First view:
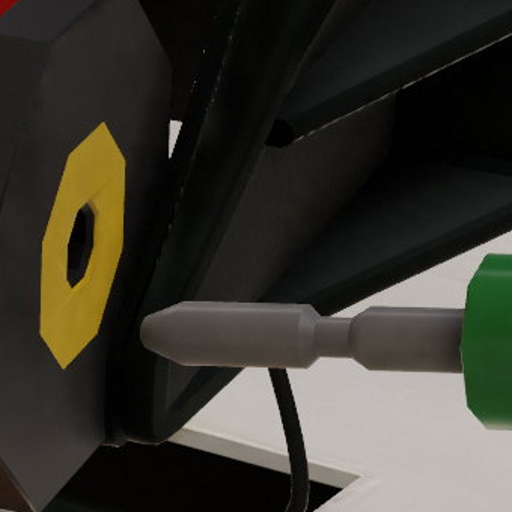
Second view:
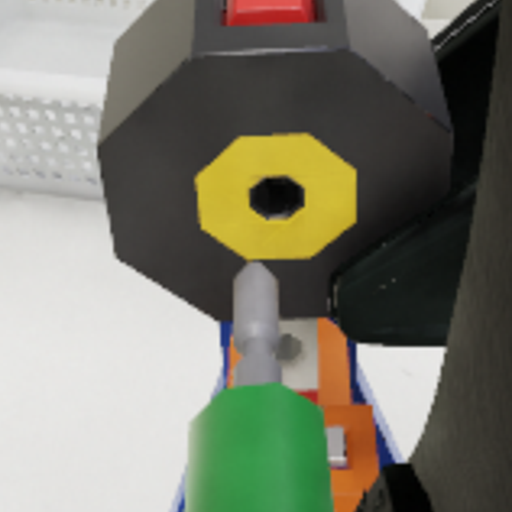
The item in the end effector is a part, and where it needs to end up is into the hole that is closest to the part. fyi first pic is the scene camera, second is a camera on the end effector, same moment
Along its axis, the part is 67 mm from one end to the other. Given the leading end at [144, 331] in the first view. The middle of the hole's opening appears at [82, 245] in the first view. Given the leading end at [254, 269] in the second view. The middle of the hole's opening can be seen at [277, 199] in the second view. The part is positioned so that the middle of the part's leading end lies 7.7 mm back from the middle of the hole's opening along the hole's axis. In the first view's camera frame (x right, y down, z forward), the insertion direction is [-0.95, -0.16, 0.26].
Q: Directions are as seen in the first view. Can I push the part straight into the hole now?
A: Not yet. Tilt the part's tail end 8° down in the image and 3° farther from the camera, pivoting on its leading end. Move the part 0.0070 m up in the image and 0.0006 m farther from the camera. Then guide it straight in.
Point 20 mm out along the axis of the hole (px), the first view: [282, 280]
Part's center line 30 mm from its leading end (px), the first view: [449, 340]
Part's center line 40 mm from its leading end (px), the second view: [260, 477]
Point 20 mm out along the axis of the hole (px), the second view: [281, 298]
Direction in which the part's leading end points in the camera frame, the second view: [-0.03, -0.53, 0.85]
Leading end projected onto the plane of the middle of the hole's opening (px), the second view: [254, 233]
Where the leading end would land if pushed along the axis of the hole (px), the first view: [67, 318]
